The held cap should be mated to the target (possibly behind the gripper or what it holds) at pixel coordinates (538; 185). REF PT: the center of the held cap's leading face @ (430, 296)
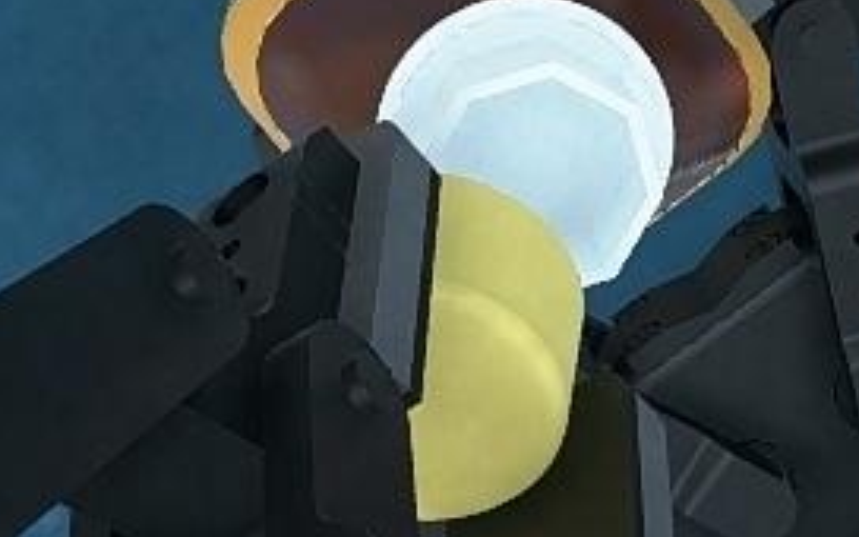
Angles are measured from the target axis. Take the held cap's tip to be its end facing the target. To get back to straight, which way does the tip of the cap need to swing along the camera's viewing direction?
Away from the camera
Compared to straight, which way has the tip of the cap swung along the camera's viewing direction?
Toward the camera
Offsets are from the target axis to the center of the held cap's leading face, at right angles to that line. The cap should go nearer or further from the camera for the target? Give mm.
Nearer, 7 mm.
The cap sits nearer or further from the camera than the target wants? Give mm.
Further, 7 mm.
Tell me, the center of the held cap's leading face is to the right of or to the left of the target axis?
left
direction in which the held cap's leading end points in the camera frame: [0.15, -0.62, 0.77]
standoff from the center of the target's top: 6 mm
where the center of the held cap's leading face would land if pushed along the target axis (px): (427, 277)
